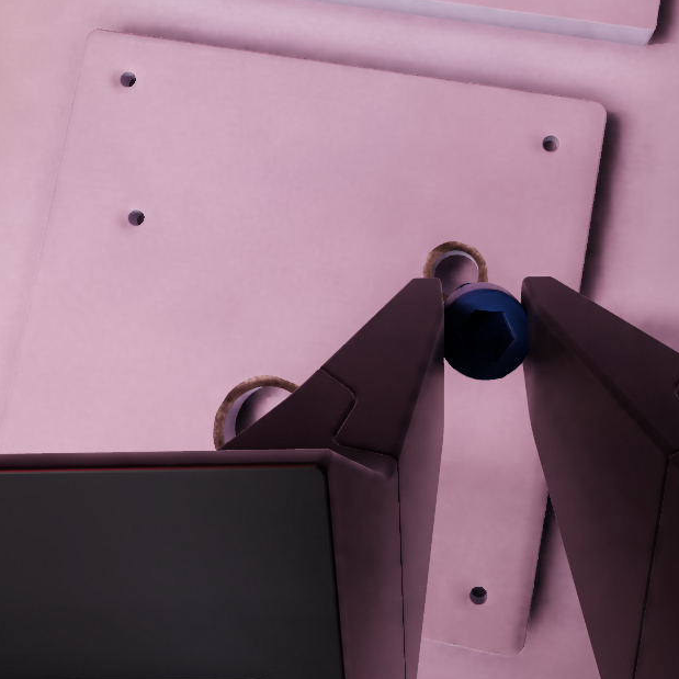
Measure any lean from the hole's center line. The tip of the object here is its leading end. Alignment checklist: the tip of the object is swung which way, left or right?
left
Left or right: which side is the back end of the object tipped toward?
Right
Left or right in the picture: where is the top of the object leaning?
Right
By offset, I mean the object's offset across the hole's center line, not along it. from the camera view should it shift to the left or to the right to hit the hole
to the left
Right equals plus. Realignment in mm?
-3.7 mm
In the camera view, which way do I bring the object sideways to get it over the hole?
To the left
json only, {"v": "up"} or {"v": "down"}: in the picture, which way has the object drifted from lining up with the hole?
{"v": "down"}
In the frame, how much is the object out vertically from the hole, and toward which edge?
7.7 mm, toward the bottom edge
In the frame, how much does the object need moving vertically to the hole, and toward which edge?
7.7 mm, toward the top edge
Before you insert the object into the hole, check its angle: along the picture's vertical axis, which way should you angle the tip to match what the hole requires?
Down
